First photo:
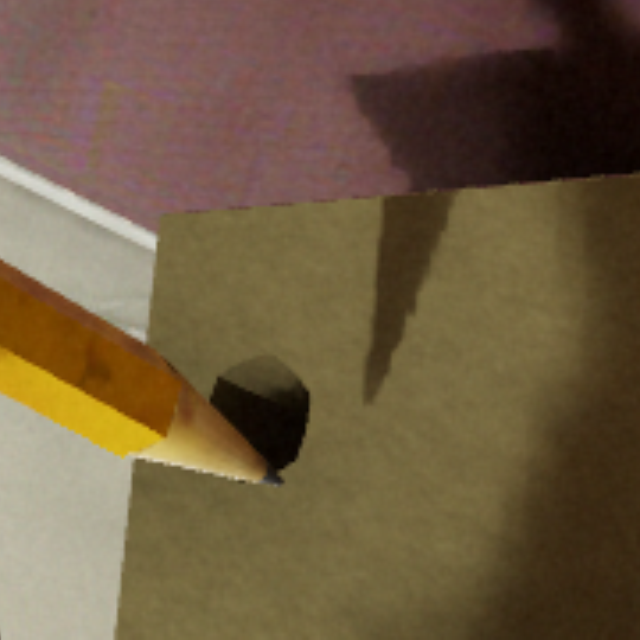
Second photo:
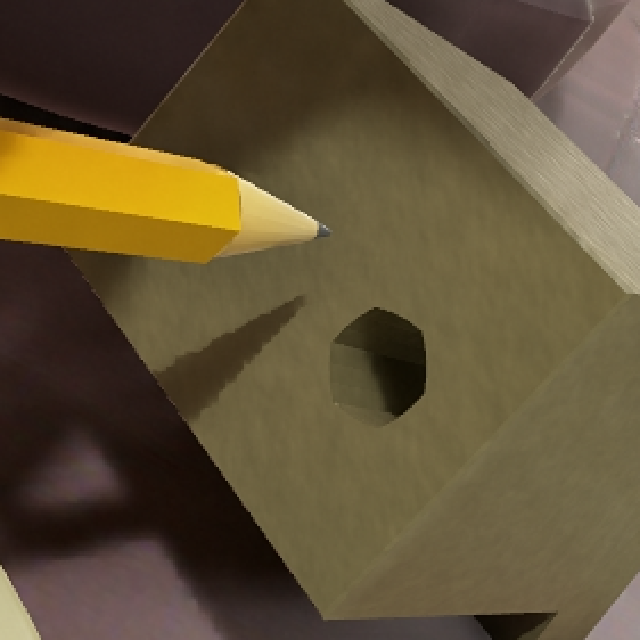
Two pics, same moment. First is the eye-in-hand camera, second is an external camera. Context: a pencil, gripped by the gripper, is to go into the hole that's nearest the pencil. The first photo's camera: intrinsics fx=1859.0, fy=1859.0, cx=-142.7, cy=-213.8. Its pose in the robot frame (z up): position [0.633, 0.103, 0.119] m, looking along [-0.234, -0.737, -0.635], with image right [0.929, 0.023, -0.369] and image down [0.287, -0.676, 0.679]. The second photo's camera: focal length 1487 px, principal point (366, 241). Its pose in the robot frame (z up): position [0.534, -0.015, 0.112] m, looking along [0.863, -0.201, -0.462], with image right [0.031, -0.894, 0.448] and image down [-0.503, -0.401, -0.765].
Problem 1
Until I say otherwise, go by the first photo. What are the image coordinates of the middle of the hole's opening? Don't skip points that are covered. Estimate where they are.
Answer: (256, 417)
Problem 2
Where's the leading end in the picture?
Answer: (280, 482)
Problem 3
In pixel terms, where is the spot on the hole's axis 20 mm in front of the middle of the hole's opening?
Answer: (109, 349)
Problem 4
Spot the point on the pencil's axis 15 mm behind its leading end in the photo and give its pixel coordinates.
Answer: (156, 412)
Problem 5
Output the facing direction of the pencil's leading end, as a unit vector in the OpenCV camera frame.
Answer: [0.71, 0.52, 0.48]
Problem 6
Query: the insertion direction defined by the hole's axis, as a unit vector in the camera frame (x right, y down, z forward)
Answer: [0.69, 0.46, 0.56]
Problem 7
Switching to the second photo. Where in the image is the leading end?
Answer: (328, 232)
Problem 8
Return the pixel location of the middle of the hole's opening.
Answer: (376, 367)
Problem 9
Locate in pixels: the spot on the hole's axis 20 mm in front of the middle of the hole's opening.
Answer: (244, 335)
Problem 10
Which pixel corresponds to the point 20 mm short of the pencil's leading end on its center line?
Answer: (177, 207)
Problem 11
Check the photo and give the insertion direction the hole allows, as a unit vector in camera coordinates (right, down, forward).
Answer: [0.52, 0.19, 0.83]
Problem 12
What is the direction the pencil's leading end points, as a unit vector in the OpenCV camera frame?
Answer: [0.54, 0.09, 0.84]
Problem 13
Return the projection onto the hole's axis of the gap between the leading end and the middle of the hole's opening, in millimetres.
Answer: 7.9
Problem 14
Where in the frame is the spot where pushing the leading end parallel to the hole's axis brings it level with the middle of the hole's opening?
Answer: (375, 250)
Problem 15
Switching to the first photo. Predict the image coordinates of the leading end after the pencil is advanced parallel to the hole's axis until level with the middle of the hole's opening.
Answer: (336, 506)
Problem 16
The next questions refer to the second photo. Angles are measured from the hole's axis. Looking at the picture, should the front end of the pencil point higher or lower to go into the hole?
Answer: lower
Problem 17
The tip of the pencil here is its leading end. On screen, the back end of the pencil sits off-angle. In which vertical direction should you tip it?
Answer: Up
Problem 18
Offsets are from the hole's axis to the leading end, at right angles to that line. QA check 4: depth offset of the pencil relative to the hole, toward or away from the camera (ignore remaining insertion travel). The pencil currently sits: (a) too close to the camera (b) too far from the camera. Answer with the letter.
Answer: b
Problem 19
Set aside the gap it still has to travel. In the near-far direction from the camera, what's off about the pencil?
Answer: It's too far from the camera.
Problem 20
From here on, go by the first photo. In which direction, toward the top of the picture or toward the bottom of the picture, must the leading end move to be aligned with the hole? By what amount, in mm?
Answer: 3.8 mm up
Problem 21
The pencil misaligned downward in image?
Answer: Yes
